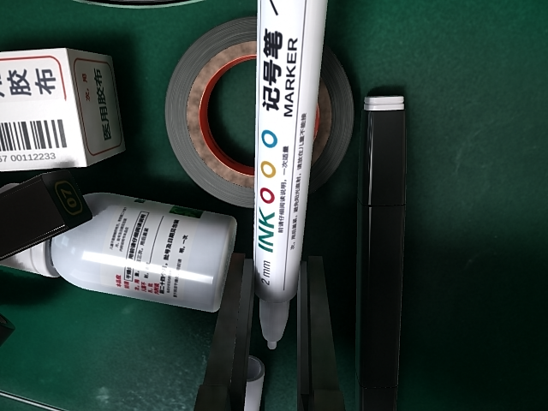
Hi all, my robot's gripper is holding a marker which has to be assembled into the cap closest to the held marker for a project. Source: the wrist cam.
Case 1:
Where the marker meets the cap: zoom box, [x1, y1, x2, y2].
[160, 221, 350, 411]
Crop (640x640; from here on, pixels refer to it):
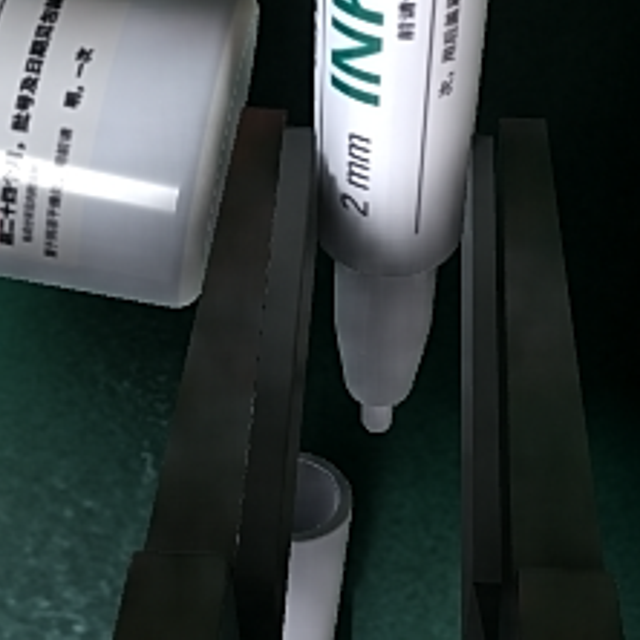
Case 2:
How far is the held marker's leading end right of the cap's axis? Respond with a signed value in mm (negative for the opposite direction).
8.8
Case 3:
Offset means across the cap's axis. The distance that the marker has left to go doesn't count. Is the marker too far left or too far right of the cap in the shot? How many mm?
Right, 8.8 mm
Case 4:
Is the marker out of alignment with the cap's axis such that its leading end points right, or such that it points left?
right
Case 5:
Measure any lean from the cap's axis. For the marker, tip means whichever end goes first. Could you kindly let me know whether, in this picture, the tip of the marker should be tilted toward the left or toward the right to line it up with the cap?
The tip should be tilted toward the left.
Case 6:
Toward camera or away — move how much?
5.0 mm away from the camera.
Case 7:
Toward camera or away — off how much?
5.0 mm toward the camera.
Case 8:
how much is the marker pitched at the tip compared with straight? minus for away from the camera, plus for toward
-11.8°
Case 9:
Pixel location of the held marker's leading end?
(376,426)
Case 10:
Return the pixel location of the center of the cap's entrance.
(291,494)
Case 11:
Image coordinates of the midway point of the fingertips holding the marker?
(390,171)
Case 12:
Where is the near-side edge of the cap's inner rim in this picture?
(285,531)
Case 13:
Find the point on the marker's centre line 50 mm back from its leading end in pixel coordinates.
(396,85)
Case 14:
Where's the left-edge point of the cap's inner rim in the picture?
(243,489)
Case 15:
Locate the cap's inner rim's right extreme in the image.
(338,500)
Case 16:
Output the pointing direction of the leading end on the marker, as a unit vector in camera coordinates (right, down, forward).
[-0.04, 0.81, 0.59]
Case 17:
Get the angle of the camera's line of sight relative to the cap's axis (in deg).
45.2°
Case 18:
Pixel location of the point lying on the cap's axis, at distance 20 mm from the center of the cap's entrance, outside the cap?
(304,360)
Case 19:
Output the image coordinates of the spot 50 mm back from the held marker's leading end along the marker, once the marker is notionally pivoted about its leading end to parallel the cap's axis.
(428,26)
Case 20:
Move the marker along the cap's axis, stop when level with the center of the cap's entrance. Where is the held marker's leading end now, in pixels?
(362,535)
